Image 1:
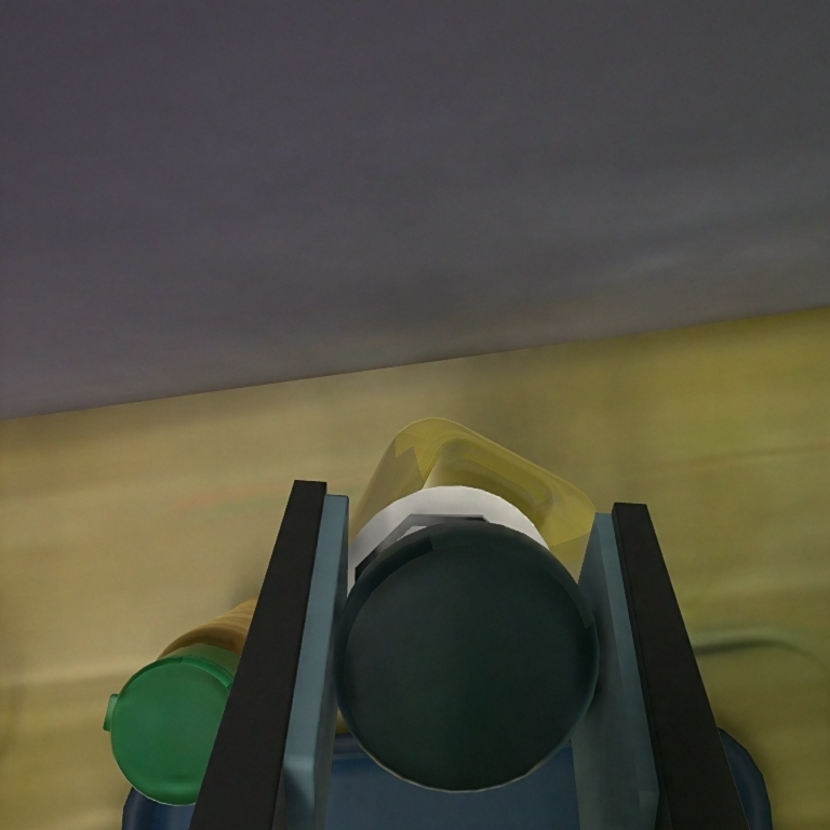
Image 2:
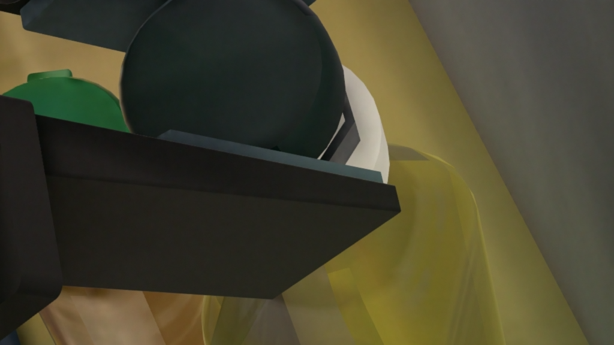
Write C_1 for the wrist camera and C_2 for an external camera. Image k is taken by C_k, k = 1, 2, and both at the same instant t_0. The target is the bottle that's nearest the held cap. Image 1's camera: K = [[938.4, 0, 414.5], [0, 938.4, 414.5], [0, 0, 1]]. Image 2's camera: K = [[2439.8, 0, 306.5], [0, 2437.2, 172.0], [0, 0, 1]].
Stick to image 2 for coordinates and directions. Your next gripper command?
Tilt the held cap's rear end 5° right and 5° to the far side, pivoting on its leading end. Move the held cap 3.1 mm right and 2.8 mm to the far side. Then push it straight on.
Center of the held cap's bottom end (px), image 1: [462, 645]
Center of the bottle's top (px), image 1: [444, 607]
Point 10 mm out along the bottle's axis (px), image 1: [439, 619]
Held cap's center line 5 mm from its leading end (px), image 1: [464, 657]
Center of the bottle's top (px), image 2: [266, 117]
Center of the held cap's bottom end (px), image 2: [237, 98]
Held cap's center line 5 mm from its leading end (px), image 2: [229, 83]
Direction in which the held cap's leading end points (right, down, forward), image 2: [0.21, 0.40, 0.89]
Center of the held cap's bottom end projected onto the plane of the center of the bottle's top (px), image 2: [252, 139]
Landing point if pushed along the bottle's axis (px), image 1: [465, 629]
